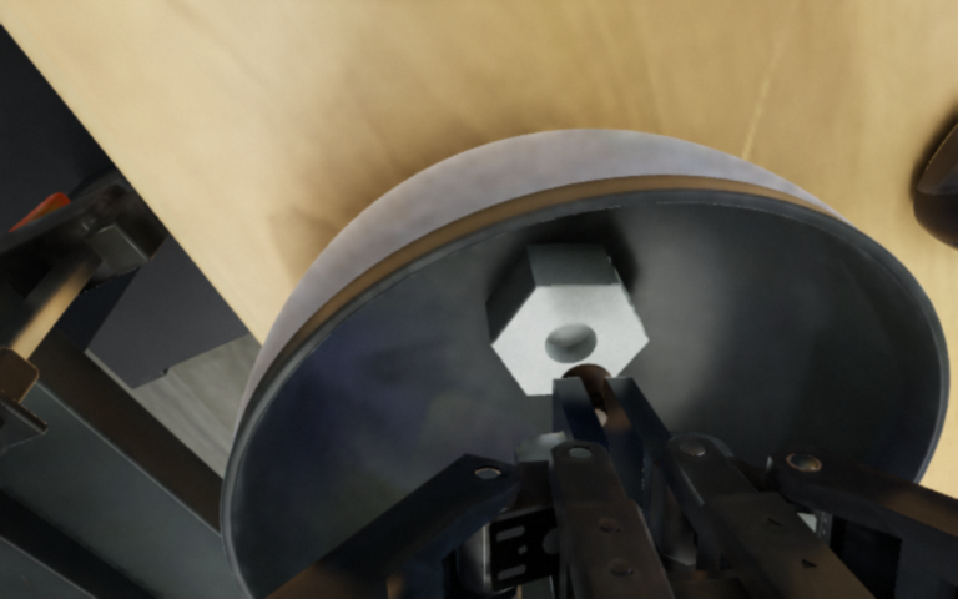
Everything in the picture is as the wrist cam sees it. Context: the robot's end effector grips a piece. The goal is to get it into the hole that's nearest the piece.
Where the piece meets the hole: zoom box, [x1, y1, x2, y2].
[470, 280, 660, 470]
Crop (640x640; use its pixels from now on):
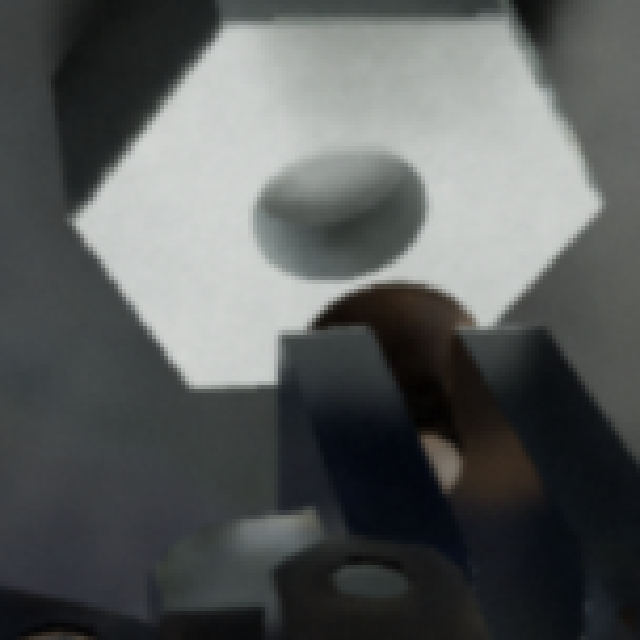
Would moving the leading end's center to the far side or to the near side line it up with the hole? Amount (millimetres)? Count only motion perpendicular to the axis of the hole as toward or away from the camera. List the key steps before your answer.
Leading end at x=388, y=355, hole at x=339, y=215
Gap along the axis ≈ 22.5 mm
Pushed straight in, it lands at x=337, y=184
Its miss has a component of 30.4 px to the near side
Scale that way ≈ 8.49 px/mm
Offset = 30.4 / 8.49 = 3.6 mm
Final answer: 3.6 mm to the far side
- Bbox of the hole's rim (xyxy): [252, 144, 427, 282]
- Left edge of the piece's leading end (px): x=297, y=378
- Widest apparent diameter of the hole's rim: 178 px
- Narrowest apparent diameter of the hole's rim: 134 px
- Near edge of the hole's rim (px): x=320, y=148
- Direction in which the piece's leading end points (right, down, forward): [-0.02, -0.50, 0.87]
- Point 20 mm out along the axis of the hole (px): x=383, y=366
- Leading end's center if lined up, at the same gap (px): x=390, y=387
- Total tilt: 6 deg
